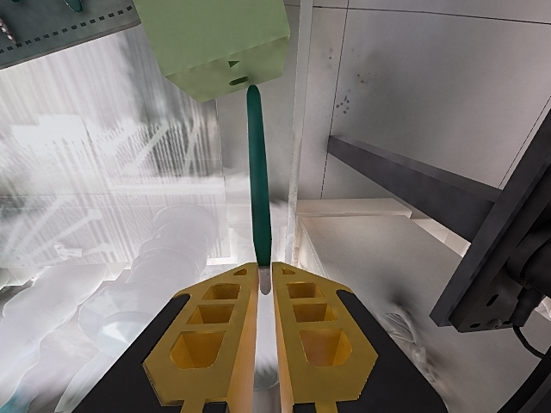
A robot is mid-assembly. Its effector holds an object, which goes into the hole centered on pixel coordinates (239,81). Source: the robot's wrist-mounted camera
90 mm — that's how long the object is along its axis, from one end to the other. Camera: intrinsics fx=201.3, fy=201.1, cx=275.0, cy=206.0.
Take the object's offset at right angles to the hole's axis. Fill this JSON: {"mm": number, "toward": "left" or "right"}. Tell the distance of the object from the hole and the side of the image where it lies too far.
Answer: {"mm": 4, "toward": "right"}
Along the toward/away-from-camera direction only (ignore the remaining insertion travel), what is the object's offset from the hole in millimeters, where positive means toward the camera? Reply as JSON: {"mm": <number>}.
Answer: {"mm": -3}
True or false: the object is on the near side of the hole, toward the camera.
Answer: False
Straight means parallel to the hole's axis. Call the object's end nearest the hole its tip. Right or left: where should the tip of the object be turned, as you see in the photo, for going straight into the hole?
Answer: left
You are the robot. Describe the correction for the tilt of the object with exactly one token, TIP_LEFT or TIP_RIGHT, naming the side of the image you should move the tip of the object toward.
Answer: TIP_LEFT
